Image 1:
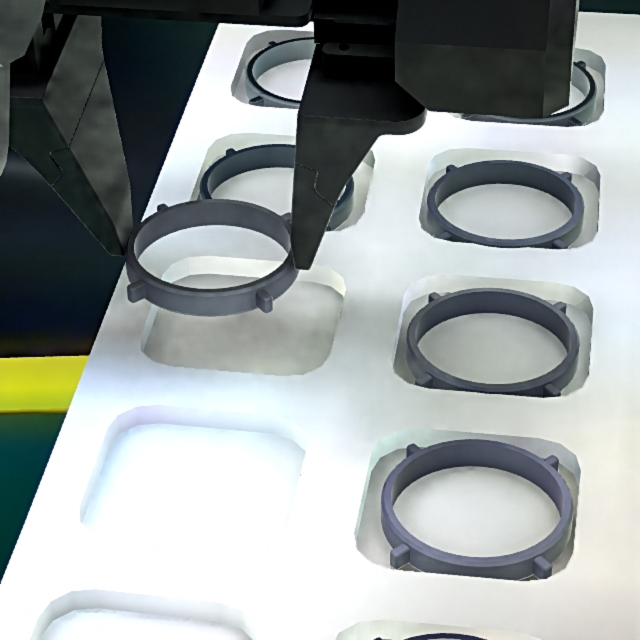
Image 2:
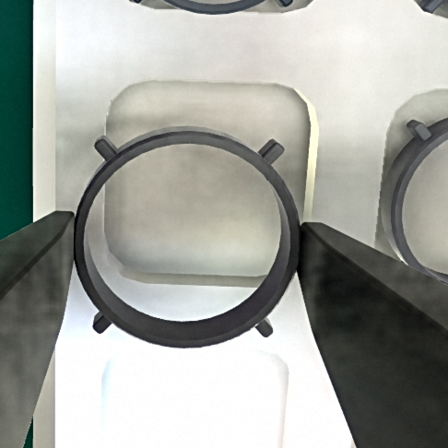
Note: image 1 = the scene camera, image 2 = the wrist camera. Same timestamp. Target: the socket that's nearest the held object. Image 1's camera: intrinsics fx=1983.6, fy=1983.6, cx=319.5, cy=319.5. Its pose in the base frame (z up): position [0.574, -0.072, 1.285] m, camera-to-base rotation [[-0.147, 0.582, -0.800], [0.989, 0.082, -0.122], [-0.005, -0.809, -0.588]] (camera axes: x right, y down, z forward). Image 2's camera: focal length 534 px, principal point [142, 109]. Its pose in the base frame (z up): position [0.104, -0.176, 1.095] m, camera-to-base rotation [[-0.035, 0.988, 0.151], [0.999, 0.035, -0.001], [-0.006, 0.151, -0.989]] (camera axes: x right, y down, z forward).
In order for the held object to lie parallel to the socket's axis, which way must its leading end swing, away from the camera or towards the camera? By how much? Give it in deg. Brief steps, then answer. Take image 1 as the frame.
If it were straight, the held object would be seen about 56° from end-on
It's seen about 56° from end-on
Its tail end leans 56 - 56 = 0°
=> 0 deg

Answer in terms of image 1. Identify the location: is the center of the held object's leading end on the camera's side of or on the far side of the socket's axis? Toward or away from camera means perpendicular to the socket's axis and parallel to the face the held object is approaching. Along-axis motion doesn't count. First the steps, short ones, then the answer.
Image 1: leading end at [213, 267], socket at [244, 313]
Image 2: leading end at [184, 231], socket at [208, 186]
Let g be the gap along the axis, d the offset away from image 1's camera, and s the offset to the right in image 1
s ≈ -7.8 mm
In image 1 it looks 12.6 mm out along the axis: 0.81 g + 0.58 d + 0.01 s = 12.6
In image 2 it looks 7.1 mm out along the axis: 0.31 g - 0.93 d + 0.19 s = 7.1
Solving: g = 18.0 mm, d = -3.2 mm
=> camera's side

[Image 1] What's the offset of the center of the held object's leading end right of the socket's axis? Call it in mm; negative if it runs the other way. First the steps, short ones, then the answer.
Leading end at [213, 267], socket at [244, 313]
Gap along the axis ≈ 18.0 mm
Pushed straight in, it lands at [215, 321]
Its miss has a component of 28.5 px left
Scale that way ≈ 3.66 px/mm
Offset = 28.5 / 3.66 = 7.8 mm
=> -7.8
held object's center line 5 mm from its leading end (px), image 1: [212, 251]
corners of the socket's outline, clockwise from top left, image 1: [170, 252], [351, 267], [324, 380], [129, 363]
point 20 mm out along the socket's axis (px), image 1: [242, 253]
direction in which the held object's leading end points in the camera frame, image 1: [0.00, 0.81, 0.58]
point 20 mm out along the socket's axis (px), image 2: [219, 214]
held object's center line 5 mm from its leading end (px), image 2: [185, 240]
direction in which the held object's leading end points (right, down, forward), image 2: [0.00, -0.14, 0.99]
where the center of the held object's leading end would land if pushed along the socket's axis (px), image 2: [179, 203]

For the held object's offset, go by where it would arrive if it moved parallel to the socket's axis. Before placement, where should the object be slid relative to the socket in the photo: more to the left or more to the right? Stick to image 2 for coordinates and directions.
It should be slid more to the right.
